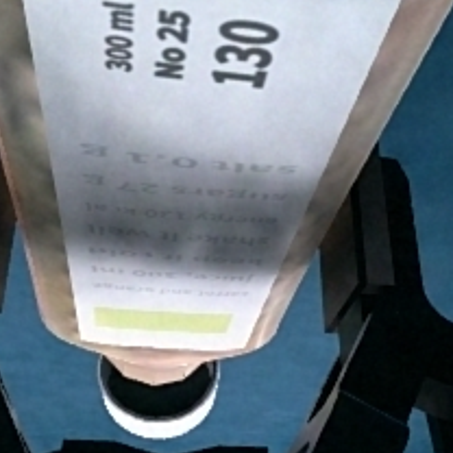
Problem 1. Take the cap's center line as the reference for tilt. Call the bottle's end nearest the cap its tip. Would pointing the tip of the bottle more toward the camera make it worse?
No
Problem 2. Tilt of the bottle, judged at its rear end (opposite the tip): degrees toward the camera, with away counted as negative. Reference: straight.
9°
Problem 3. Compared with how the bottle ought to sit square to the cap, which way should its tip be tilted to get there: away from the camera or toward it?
Toward it
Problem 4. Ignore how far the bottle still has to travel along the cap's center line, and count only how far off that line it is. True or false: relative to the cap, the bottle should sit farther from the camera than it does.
False
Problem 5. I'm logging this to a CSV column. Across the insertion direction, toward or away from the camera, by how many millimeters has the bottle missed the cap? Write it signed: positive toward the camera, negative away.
-1.8
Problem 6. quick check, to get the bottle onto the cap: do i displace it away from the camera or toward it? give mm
toward the camera, 1.8 mm
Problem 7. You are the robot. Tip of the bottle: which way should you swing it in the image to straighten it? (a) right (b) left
a
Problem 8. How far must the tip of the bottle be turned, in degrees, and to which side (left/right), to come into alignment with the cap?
4 degrees, right
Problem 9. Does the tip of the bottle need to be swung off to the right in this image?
Yes.
